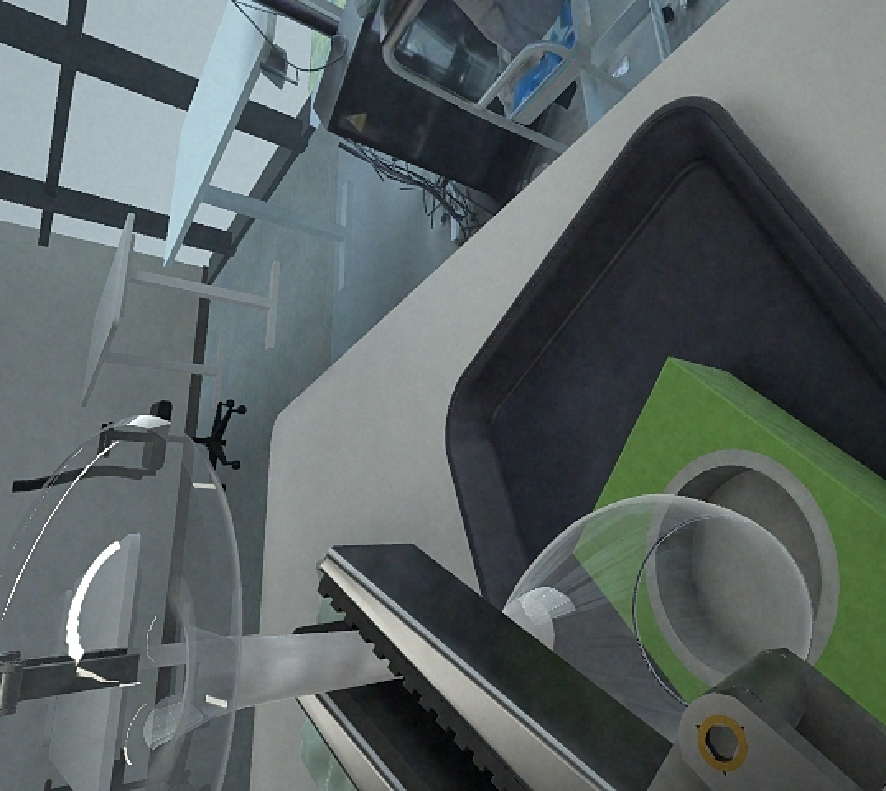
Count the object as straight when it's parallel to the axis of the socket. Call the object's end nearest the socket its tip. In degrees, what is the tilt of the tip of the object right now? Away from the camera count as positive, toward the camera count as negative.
+16°

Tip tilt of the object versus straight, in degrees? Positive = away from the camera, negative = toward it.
+16°

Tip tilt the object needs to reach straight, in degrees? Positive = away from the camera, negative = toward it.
-16°

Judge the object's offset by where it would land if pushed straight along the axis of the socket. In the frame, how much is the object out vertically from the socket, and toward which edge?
15.4 mm, toward the bottom edge
